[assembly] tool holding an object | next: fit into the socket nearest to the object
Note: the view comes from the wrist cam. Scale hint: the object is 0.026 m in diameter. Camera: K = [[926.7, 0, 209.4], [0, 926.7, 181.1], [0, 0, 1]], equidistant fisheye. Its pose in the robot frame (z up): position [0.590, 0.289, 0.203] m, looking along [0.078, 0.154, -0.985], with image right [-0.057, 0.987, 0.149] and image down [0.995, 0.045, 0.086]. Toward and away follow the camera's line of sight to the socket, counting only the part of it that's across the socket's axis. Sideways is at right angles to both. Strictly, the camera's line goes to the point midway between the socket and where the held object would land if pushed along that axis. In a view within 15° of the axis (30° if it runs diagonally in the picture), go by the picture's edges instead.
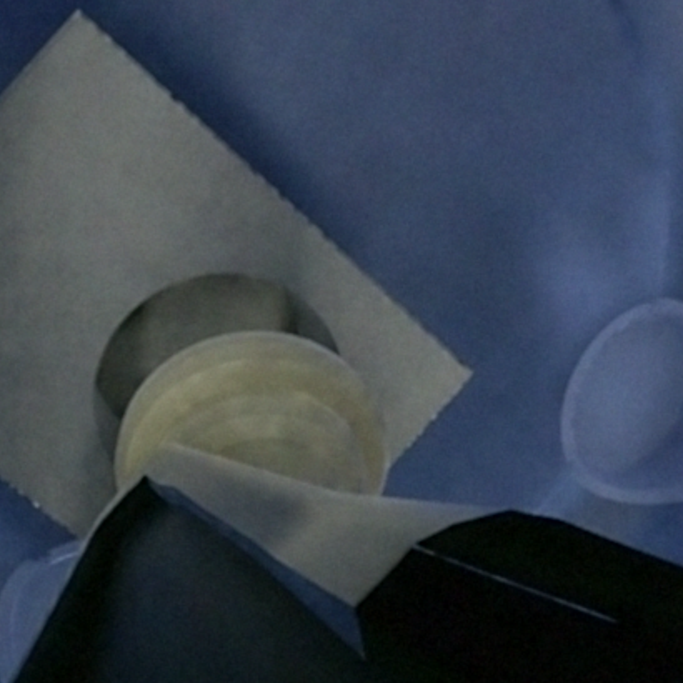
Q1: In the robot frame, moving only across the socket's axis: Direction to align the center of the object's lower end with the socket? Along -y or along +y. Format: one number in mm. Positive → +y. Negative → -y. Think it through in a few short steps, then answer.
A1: Move right ≈ -0.2 mm, along [-0.49, 0.87, 0.00]
Move to the far side ≈ 1.7 mm, along [0.87, 0.49, 0.00]
y: -0.2 × 0.87 + 1.7 × 0.49 = 0.7 mm
=> 0.7
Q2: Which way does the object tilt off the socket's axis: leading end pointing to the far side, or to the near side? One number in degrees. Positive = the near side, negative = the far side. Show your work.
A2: If it were straight, the object would be seen about 24° from end-on
It's seen about 30° from end-on
Its rear end leans 30 - 24 = 6° to the far side, so its leading end points to the near side
=> 6
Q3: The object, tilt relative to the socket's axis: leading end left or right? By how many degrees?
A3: 8° right
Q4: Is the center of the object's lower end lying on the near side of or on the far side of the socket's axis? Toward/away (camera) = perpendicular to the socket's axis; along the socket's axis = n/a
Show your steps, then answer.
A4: Leading end at [251, 450], socket at [221, 398]
Gap along the axis ≈ 21.5 mm
Pushed straight in, it lands at [216, 385]
Its miss has a component of 13.5 px to the near side
Scale that way ≈ 7.83 px/mm
Offset = 13.5 / 7.83 = 1.7 mm
=> Near side
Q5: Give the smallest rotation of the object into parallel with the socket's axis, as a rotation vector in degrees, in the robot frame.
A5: [-5, -8, 0]
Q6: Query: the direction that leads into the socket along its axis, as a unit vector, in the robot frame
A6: [0.00, 0.00, -1.00]
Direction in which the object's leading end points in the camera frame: [-0.05, -0.22, 0.97]
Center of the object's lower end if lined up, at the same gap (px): [256, 465]
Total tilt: 10°
